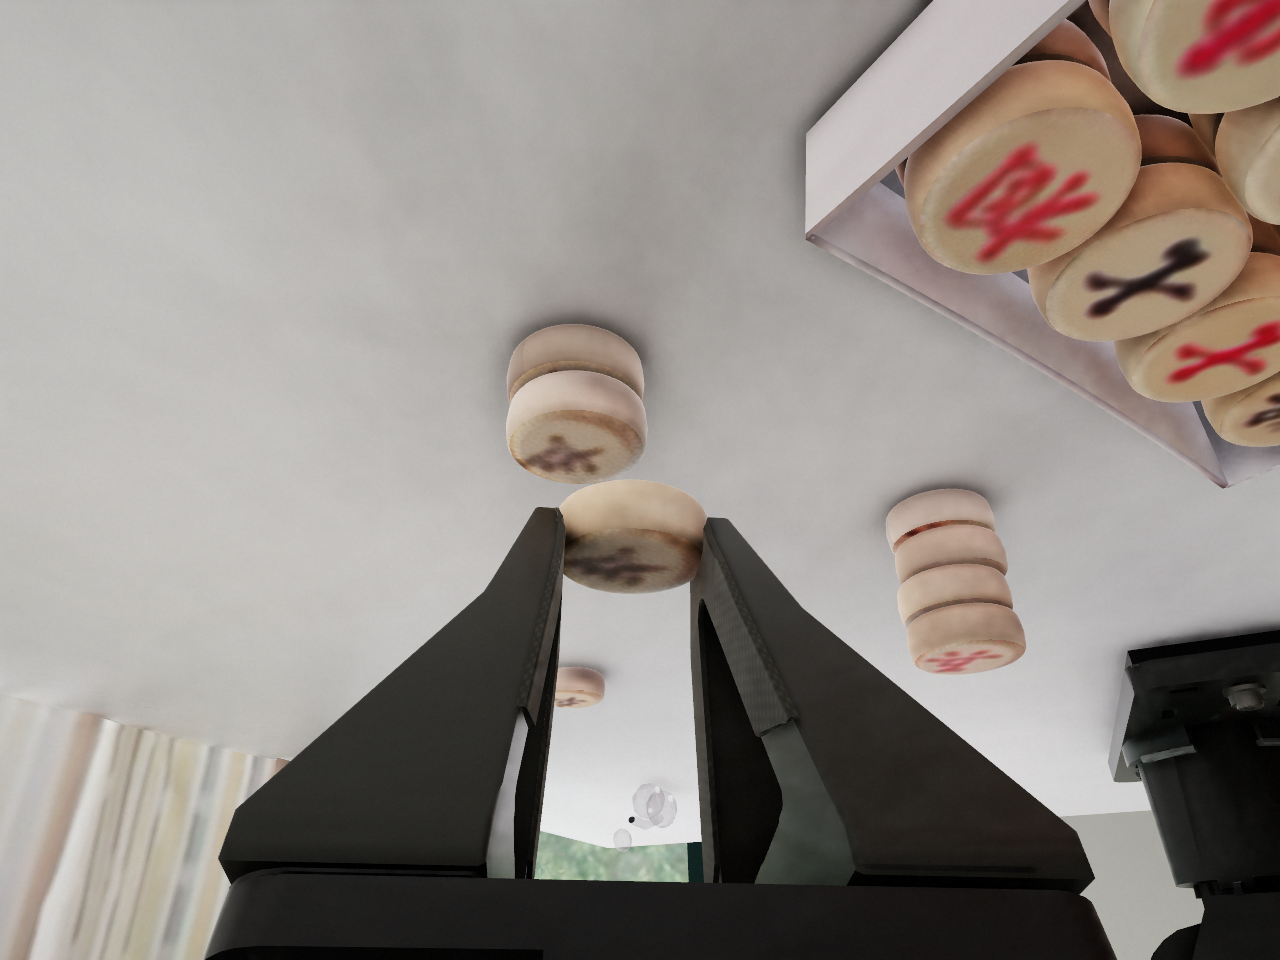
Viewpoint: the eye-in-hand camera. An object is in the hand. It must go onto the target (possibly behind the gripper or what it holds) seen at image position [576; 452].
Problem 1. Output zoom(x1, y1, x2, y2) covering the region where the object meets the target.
zoom(430, 290, 800, 660)
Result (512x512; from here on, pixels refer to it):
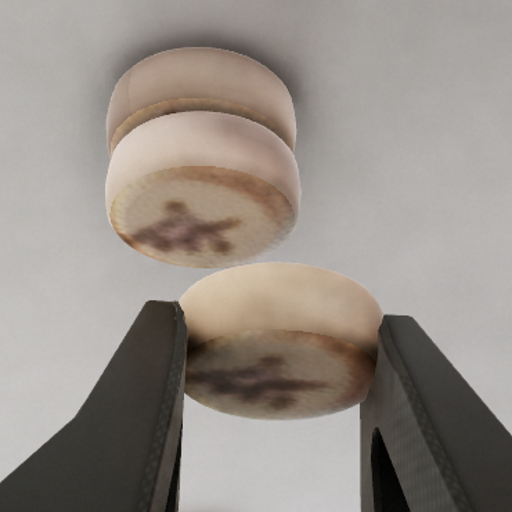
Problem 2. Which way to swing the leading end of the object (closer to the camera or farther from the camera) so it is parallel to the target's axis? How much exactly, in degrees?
0 degrees
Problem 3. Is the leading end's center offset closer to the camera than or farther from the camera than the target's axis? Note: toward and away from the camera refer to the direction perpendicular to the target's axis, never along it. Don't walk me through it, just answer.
closer
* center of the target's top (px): (202, 224)
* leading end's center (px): (278, 310)
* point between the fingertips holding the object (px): (275, 346)
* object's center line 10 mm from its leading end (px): (277, 382)
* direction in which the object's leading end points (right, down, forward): [0.01, -0.85, 0.52]
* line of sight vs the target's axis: 57 degrees
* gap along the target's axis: 15 mm
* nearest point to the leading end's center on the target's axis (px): (199, 325)
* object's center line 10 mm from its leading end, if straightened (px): (279, 382)
